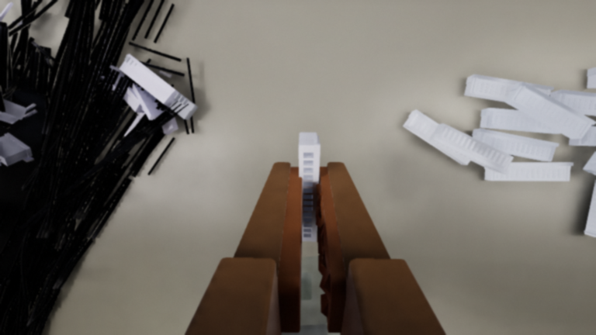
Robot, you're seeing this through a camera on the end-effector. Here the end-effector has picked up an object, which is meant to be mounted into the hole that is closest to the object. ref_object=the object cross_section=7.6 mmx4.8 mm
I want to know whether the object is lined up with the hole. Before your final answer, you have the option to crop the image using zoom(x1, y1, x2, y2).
zoom(210, 125, 420, 335)
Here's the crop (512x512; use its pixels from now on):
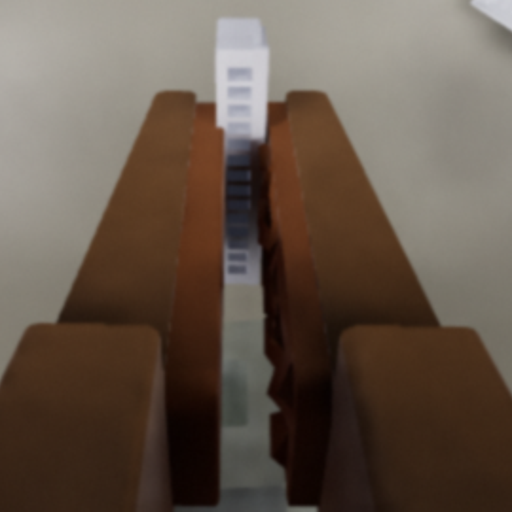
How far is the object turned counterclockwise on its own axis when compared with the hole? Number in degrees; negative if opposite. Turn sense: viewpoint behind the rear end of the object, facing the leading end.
0
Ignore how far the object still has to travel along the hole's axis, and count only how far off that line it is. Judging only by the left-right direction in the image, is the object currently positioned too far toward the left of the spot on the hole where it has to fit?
No
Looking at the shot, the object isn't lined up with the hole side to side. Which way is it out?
Right
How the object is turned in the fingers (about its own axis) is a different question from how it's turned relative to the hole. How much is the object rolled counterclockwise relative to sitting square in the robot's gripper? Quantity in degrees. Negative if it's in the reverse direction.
-1
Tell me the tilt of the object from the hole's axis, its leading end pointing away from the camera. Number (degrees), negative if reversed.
18
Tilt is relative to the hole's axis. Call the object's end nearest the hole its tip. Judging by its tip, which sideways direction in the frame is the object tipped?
Left
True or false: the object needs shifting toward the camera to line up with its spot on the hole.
True
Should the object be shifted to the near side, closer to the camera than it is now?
Yes
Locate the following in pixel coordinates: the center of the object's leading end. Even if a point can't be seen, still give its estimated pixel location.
(239, 260)
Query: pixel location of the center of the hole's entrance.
(213, 391)
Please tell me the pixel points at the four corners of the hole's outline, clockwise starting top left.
(183, 362), (247, 358), (247, 425), (174, 430)
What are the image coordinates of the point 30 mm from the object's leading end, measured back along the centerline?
(242, 42)
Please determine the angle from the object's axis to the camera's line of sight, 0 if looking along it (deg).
42°
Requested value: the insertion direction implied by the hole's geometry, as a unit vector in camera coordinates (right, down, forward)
[0.12, 0.95, 0.28]
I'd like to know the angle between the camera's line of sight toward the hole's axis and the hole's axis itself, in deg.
49°
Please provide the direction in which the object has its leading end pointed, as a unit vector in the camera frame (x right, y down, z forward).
[0.01, 0.83, 0.55]
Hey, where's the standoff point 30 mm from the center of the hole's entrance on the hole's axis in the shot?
(180, 176)
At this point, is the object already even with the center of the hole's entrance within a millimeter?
no
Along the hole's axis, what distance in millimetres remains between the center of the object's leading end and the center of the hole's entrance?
17 mm
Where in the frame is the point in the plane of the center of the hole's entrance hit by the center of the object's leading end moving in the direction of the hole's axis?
(253, 377)
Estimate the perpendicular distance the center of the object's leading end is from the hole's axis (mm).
6 mm
